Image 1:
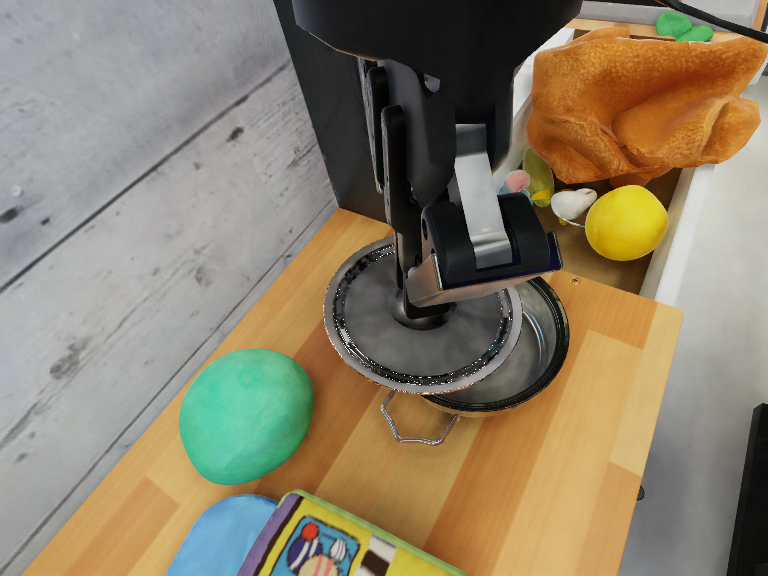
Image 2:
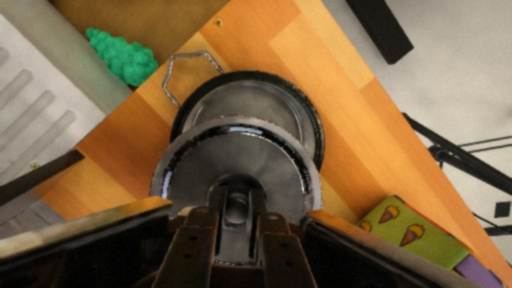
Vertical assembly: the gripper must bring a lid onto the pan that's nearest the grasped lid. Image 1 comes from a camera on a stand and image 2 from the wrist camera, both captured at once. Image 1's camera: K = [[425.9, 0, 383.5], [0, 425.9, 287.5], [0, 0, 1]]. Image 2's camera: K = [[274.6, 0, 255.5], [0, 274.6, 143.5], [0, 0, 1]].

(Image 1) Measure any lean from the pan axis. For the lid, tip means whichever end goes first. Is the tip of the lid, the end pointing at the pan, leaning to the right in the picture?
No
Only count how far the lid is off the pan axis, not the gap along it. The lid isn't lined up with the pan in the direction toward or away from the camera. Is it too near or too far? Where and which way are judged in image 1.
Too near
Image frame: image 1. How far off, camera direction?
1.4 mm too close to the camera.
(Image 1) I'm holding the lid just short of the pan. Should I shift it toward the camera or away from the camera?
I should shift it away from the camera.
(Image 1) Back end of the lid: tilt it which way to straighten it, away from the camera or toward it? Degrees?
Toward the camera, 3°
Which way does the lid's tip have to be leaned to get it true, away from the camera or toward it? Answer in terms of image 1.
Away
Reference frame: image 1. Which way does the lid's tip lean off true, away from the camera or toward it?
Toward
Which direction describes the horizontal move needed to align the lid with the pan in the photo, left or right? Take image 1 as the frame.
Right
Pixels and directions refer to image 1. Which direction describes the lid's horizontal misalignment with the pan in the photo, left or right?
Left
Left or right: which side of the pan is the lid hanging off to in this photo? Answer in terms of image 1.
left
